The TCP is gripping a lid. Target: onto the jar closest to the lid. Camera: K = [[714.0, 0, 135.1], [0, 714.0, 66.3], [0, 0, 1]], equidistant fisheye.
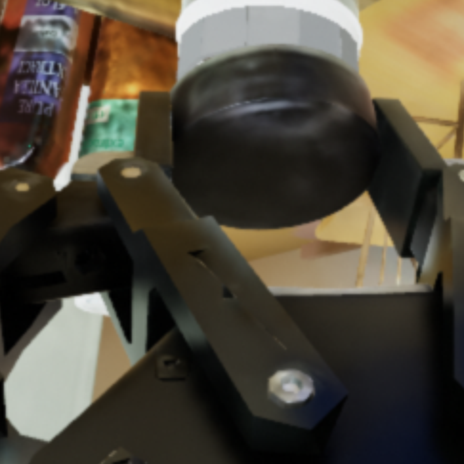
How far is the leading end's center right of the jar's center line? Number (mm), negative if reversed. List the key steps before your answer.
Leading end at [267, 120], jar at [267, 93]
Gap along the axis ≈ 7.5 mm
Pushed straight on, it lands at [268, 92]
Its miss has a component of 1.3 px right
Scale that way ≈ 4.05 px/mm
Offset = 1.3 / 4.05 = 0.3 mm
So: +0.3
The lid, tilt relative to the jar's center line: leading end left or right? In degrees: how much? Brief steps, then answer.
Leading end at [267, 120]
10 mm back along its center line: [270, 152]
If it were straight, that would be at [265, 158]
The difference has a component of 5.1 px right
At about 4.27 px/mm, that's 5.1 / 4.27 = 1.2 mm
Its tail end leans asin(1.2 / 10) = 7° that way, so its leading end points left
So: Left, 7°
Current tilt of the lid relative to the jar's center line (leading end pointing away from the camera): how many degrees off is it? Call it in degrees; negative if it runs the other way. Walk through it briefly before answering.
Leading end at [267, 120]
10 mm back along its center line: [270, 152]
If it were straight, that would be at [265, 158]
The difference has a component of 4.1 px towards the camera
At about 1.67 px/mm, that's 4.1 / 1.67 = 2.5 mm
Its tail end leans asin(2.5 / 10) = 14° that way, so its leading end points away from the camera
So: +14
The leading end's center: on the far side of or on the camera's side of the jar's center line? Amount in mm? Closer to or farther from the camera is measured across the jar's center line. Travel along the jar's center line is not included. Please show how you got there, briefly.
Leading end at [267, 120], jar at [267, 93]
Gap along the axis ≈ 7.5 mm
Pushed straight on, it lands at [268, 92]
Its miss has a component of 0.6 px towards the camera
Scale that way ≈ 1.9 px/mm
Offset = 0.6 / 1.9 = 0.3 mm
So: Camera's side, 0.3 mm
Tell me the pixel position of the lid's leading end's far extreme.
[267, 181]
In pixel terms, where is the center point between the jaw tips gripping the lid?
[265, 127]
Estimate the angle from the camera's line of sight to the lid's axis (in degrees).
50°
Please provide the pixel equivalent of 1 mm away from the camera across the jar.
1.9
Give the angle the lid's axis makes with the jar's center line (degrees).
16°
